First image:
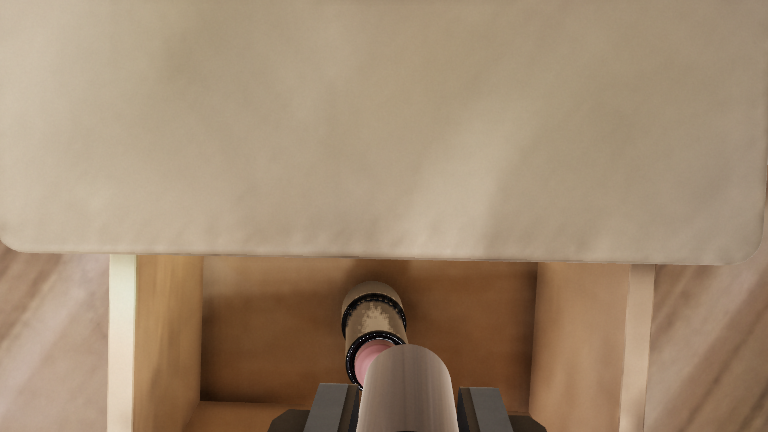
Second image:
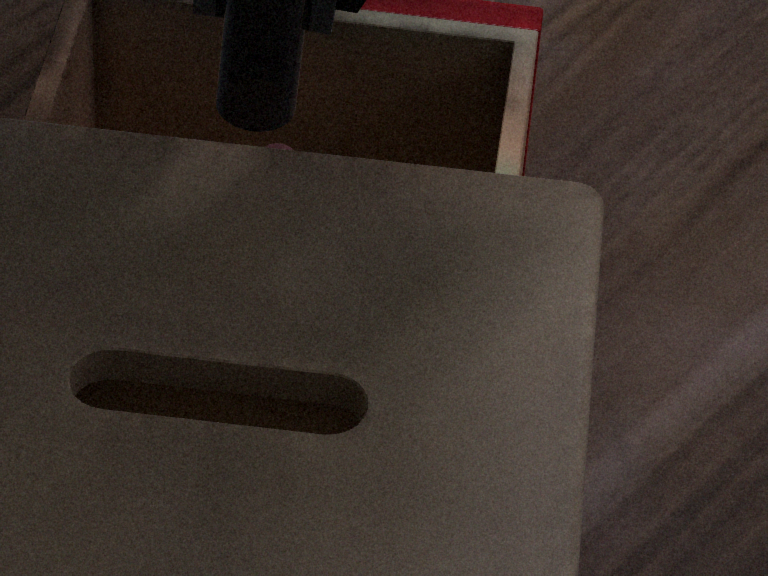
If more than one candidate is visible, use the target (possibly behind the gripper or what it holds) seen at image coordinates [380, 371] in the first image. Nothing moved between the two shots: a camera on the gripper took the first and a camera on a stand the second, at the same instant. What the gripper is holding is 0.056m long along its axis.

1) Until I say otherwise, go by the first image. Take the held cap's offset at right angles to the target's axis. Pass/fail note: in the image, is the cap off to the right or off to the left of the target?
Off to the right
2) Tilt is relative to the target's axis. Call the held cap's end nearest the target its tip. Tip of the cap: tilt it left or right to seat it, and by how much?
Left by 3°
